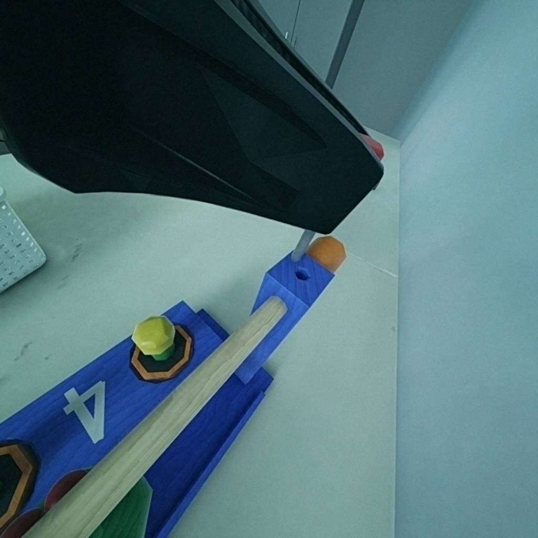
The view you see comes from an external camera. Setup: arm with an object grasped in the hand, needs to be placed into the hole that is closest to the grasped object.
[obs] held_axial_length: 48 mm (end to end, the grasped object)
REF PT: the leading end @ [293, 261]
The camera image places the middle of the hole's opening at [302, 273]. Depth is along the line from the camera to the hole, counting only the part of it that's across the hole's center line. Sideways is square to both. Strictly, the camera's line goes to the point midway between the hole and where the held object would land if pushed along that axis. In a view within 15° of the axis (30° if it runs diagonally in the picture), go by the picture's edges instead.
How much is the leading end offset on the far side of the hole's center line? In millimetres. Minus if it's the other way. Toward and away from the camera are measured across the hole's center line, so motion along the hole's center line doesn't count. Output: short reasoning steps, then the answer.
Leading end at [293, 261], hole at [302, 273]
Gap along the axis ≈ 1.1 mm
Pushed straight in, it lands at [292, 263]
Its miss has a component of 4.9 px away from the camera
Scale that way ≈ 1.64 px/mm
Offset = 4.9 / 1.64 = 3.0 mm
Answer: 3.0
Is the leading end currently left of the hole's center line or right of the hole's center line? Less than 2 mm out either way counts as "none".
Left
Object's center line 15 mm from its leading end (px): [307, 235]
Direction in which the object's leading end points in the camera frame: [-0.26, 0.61, 0.75]
